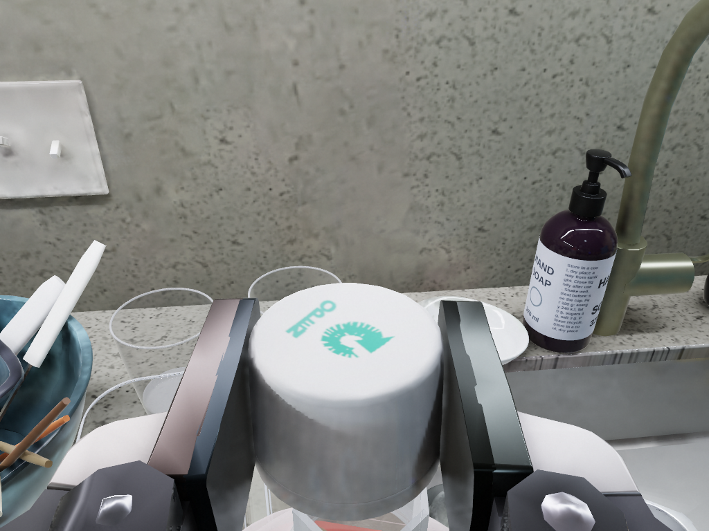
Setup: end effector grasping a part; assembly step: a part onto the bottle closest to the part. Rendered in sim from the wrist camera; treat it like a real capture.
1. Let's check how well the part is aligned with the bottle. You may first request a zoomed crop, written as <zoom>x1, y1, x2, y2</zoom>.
<zoom>240, 201, 570, 531</zoom>
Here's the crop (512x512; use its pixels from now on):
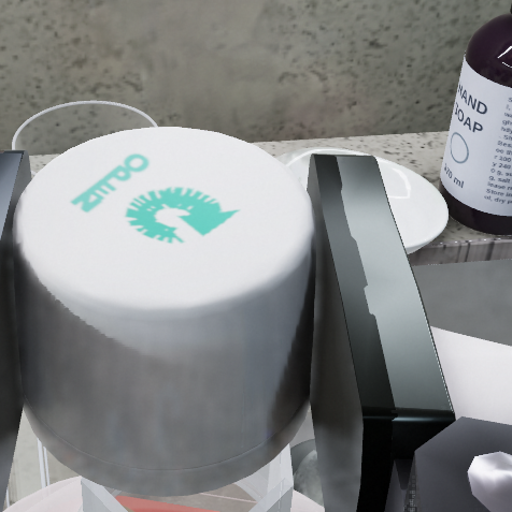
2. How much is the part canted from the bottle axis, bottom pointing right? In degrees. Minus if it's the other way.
1
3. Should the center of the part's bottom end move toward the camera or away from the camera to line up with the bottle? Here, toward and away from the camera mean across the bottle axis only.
away
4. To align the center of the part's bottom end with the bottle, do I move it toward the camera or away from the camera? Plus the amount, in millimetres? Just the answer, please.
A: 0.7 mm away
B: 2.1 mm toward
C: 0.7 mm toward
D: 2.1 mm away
D
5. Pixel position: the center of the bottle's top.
[187, 445]
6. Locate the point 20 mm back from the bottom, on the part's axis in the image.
[164, 228]
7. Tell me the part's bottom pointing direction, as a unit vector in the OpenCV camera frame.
[0.00, 0.86, 0.52]
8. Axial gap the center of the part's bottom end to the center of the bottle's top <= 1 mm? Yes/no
no
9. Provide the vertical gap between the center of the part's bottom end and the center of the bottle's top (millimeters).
16.3 mm
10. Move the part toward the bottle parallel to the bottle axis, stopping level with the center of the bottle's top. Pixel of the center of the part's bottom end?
[166, 459]
